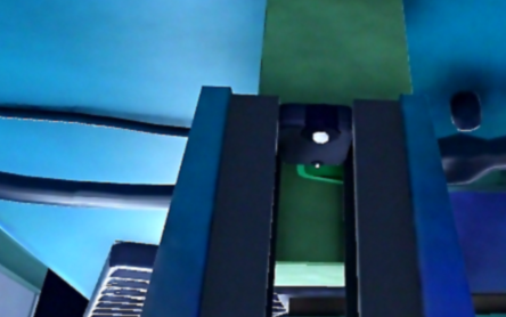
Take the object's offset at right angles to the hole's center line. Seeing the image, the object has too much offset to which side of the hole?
The left
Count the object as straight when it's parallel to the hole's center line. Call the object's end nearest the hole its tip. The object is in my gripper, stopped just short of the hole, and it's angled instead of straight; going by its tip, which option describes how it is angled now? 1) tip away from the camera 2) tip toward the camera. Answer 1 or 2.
1
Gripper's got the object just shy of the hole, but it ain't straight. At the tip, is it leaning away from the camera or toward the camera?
Away
